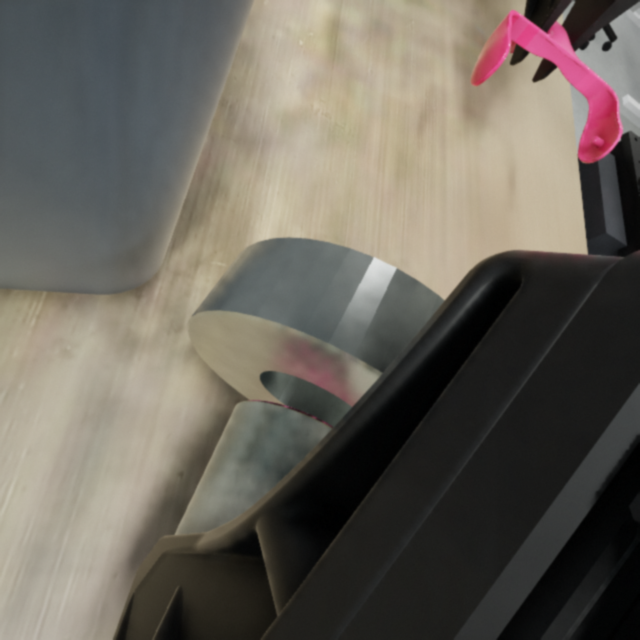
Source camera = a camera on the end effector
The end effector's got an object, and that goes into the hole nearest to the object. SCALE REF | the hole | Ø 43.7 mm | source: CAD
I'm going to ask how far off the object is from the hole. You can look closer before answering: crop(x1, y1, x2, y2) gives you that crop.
crop(180, 310, 440, 570)
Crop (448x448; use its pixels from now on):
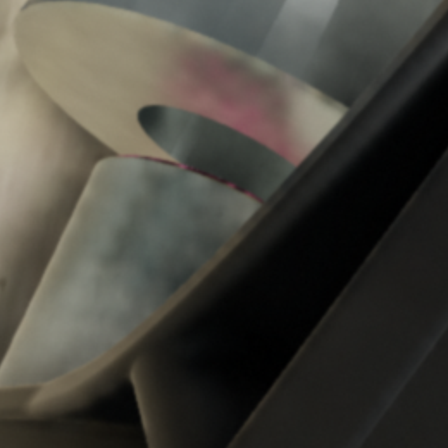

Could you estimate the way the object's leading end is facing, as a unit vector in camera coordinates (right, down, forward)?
[0.31, -0.79, 0.52]

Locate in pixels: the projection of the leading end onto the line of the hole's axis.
(209, 206)

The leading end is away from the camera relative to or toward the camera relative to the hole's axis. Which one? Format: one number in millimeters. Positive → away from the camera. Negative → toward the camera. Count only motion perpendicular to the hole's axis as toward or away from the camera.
2.0

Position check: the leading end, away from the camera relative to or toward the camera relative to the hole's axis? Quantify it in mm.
2.0 mm away

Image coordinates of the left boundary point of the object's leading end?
(97, 163)

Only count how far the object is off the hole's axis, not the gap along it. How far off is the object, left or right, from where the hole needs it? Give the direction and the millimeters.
2.7 mm left

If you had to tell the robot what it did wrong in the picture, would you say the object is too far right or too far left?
I'd say it's too far left.

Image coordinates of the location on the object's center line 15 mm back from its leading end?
(168, 276)

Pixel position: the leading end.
(196, 202)

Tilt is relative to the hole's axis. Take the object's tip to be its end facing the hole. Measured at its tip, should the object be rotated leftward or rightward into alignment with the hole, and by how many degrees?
Rightward, 7°

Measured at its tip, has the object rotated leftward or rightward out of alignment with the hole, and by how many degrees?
Leftward, 7°

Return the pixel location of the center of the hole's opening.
(230, 164)

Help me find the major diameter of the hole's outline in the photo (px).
216

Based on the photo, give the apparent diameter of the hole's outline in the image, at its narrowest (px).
58

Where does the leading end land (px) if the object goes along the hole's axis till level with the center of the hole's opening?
(217, 160)

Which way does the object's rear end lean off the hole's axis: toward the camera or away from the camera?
toward

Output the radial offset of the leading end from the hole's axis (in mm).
3.3
